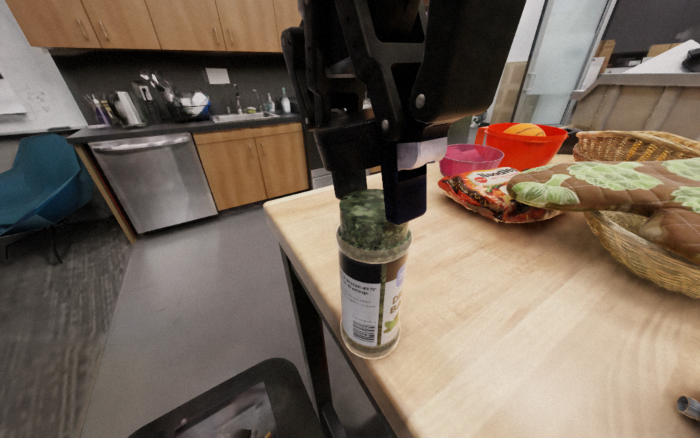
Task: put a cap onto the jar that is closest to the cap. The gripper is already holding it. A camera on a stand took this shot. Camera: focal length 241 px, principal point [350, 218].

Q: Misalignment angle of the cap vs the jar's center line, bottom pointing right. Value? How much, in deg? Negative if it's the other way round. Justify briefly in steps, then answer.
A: Bottom at [368, 154]
10 mm back along its center line: [364, 135]
If it were straight, that would be at [369, 134]
The difference has a component of 4.7 px left
At about 1.95 px/mm, that's 4.7 / 1.95 = 2.4 mm
Its back end leans asin(2.4 / 10) = 14° that way, so its bottom points right
Answer: 14
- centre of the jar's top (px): [374, 203]
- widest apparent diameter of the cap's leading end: 95 px
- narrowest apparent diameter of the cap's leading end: 24 px
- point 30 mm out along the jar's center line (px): [376, 152]
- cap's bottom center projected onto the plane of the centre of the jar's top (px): [368, 201]
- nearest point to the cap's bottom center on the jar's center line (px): [376, 155]
